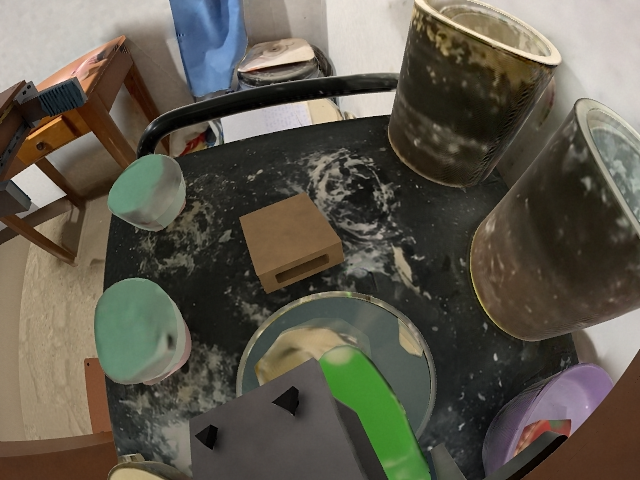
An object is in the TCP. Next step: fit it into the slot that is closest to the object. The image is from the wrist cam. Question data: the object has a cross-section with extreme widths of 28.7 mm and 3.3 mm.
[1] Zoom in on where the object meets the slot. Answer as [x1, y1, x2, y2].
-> [170, 150, 500, 480]
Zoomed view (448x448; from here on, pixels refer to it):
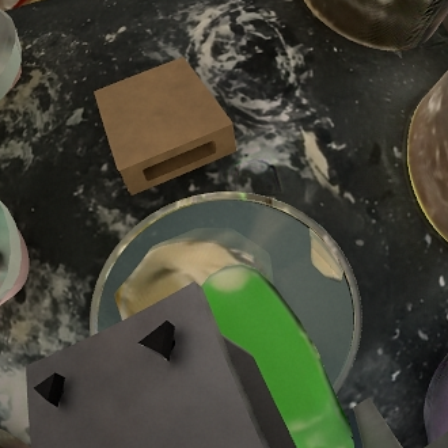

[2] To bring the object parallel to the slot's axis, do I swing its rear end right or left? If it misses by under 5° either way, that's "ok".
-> ok

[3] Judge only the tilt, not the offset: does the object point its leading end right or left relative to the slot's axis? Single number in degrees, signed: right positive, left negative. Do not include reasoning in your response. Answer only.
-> -1

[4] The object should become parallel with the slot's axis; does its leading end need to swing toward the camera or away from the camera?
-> away

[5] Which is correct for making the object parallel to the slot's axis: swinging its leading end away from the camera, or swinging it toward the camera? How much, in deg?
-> away, 9°

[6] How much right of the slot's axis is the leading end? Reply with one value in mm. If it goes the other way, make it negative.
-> -4.8
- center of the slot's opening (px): (180, 161)
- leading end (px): (221, 268)
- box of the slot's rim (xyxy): [141, 139, 217, 181]
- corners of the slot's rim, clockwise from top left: (141, 170), (214, 139), (217, 152), (146, 181)
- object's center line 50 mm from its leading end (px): (293, 397)
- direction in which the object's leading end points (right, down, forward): [-0.42, -0.67, 0.61]
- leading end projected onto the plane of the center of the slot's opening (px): (170, 166)
